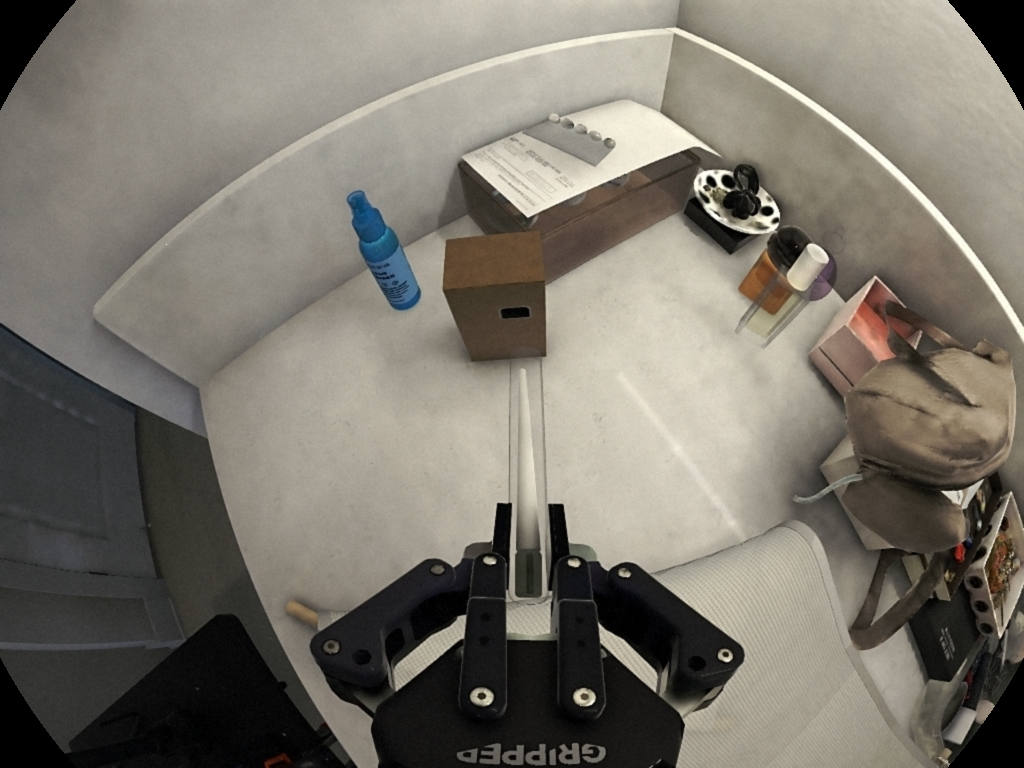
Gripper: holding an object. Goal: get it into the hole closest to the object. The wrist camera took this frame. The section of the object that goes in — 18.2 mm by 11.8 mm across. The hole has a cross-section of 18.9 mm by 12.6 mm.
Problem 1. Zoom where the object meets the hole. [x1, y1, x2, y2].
[390, 240, 630, 480]
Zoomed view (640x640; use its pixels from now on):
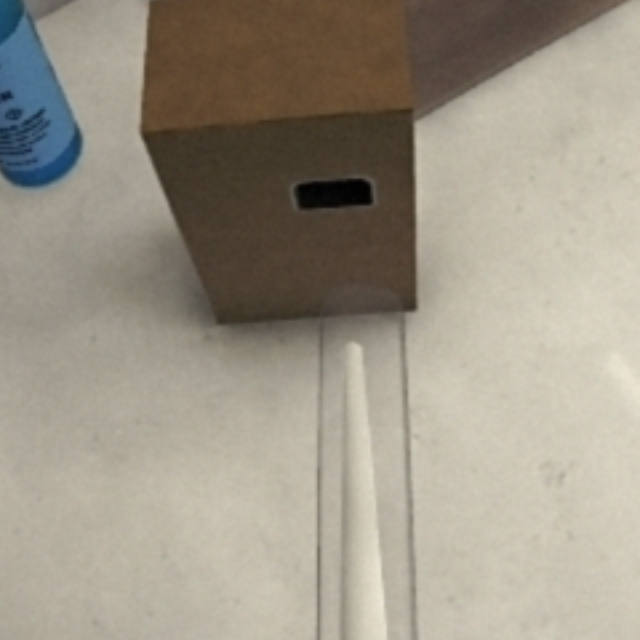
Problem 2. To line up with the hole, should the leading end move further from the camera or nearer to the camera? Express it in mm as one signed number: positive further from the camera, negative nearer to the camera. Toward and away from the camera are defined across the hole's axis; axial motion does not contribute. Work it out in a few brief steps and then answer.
Leading end at (360, 295), hole at (333, 194)
Gap along the axis ≈ 32.4 mm
Pushed straight in, it lands at (353, 174)
Its miss has a component of 18.5 px nearer to the camera
Scale that way ≈ 2.28 px/mm
Offset = 18.5 / 2.28 = 8.1 mm
=> 8.1
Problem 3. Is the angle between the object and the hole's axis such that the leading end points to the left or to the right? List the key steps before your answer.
Leading end at (360, 295)
50 mm back along its center line: (365, 496)
If it were straight, that would be at (373, 512)
The difference has a component of 7.5 px to the left
At about 4.98 px/mm, that's 7.5 / 4.98 = 1.5 mm
Its tail end leans asin(1.5 / 50) = 2° that way, so its leading end points to the right
=> Right
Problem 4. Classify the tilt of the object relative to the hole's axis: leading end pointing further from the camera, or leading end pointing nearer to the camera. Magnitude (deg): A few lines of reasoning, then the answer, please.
If it were straight, the object would be seen about 63° from end-on
It's seen about 52° from end-on
Its tail end leans 63 - 52 = 11° nearer to the camera, so its leading end points further from the camera
=> Further, 11°
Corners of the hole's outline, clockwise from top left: (291, 183), (370, 177), (373, 205), (297, 210)
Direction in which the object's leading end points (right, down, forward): [0.00, -0.84, 0.55]
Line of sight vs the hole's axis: 57°
